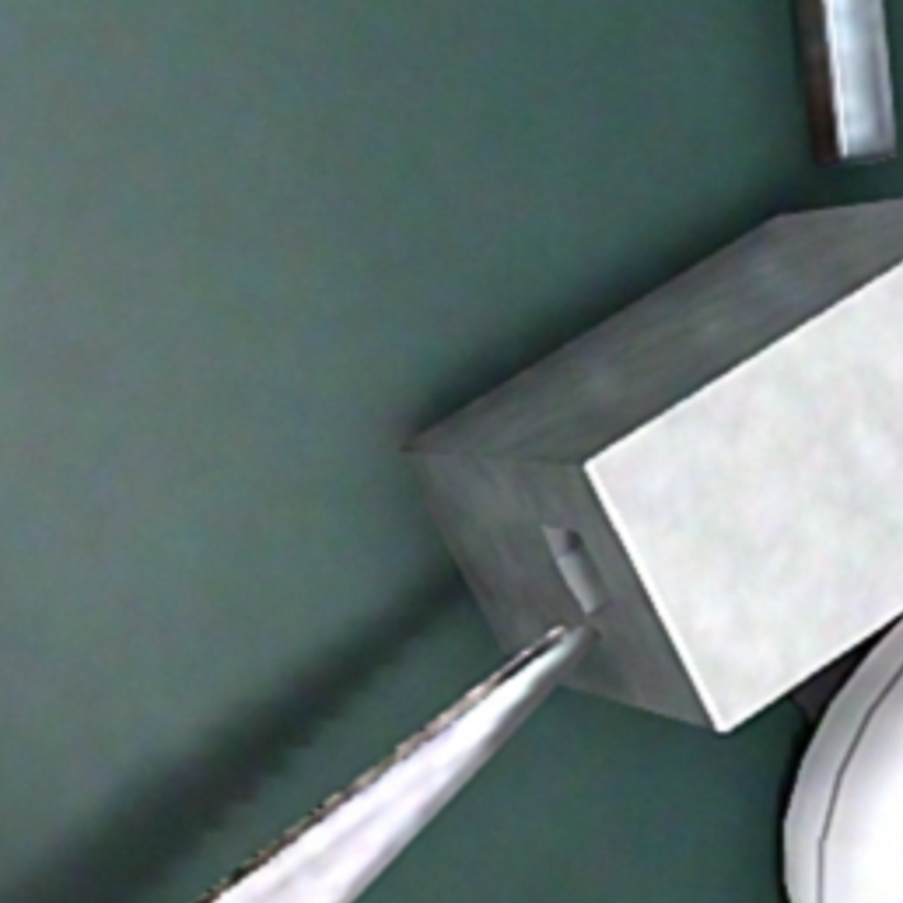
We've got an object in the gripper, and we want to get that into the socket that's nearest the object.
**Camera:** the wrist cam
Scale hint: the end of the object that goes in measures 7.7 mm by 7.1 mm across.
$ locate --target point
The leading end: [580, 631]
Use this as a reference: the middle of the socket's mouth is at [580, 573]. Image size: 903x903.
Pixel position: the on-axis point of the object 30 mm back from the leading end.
[311, 871]
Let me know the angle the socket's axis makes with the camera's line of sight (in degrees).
70.5°
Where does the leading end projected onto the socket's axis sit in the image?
[562, 585]
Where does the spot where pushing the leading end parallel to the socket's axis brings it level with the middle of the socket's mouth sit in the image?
[598, 619]
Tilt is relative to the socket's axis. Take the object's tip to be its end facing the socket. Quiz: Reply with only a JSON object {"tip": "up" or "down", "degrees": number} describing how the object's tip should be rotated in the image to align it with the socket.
{"tip": "down", "degrees": 8.2}
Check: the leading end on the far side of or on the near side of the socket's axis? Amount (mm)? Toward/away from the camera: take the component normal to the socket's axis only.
Far side, 3 mm
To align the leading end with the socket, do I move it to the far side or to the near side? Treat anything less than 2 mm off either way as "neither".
Near side
